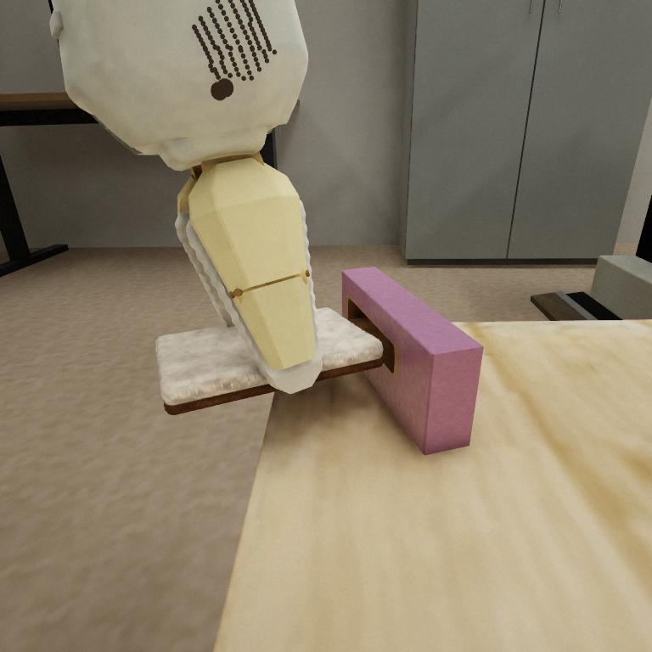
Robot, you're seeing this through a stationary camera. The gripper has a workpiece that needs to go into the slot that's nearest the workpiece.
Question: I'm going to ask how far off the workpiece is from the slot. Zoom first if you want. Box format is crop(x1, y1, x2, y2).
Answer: crop(140, 170, 480, 510)
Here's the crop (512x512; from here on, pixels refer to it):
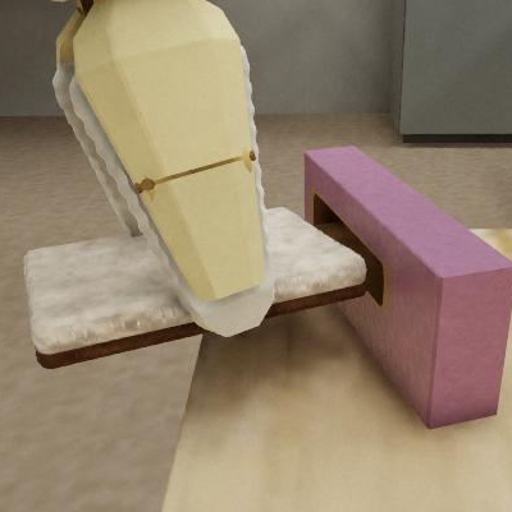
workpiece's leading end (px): (324, 245)
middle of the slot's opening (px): (344, 242)
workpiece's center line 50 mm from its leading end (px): (196, 270)
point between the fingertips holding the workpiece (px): (188, 286)
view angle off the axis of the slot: 71 deg
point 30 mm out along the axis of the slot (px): (267, 253)
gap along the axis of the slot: 7.9 mm
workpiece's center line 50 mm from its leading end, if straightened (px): (192, 264)
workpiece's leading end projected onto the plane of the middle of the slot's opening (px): (344, 242)

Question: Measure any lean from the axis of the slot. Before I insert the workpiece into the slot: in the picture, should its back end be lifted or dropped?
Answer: Lifted

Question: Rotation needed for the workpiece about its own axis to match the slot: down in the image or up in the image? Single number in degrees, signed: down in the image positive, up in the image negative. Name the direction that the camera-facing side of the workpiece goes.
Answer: 6

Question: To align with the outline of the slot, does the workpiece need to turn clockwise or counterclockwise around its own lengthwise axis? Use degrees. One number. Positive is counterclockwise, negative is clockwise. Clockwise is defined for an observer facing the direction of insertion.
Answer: -6

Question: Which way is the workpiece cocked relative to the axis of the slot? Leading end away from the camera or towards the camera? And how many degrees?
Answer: away, 7 deg

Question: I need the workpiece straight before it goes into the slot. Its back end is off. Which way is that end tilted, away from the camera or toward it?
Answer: Toward the camera.
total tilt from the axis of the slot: 7 deg
